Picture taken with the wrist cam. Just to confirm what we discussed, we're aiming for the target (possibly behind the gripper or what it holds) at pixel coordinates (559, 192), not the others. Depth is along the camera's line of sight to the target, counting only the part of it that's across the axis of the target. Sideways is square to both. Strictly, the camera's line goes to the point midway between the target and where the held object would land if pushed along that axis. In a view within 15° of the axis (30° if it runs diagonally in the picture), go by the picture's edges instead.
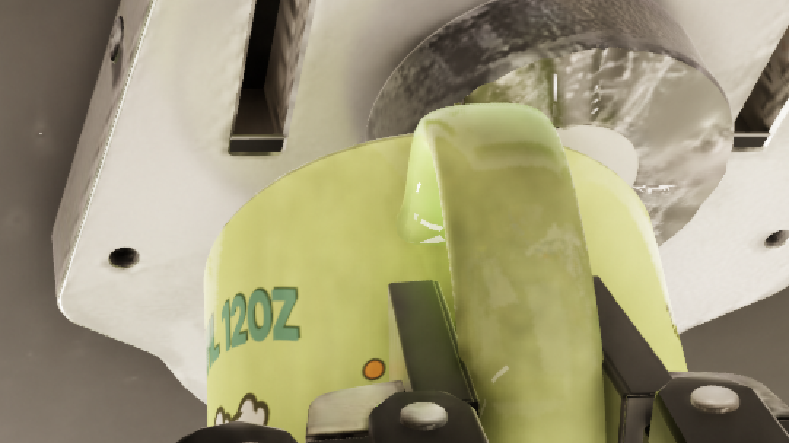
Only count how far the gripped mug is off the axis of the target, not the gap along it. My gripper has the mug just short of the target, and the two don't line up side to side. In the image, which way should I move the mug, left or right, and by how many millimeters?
Right, 29.9 mm

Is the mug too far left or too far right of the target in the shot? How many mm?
Left, 29.9 mm

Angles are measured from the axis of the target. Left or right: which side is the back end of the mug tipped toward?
Left

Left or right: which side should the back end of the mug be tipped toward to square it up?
Right

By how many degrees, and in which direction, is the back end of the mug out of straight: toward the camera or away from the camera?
2°, away from the camera
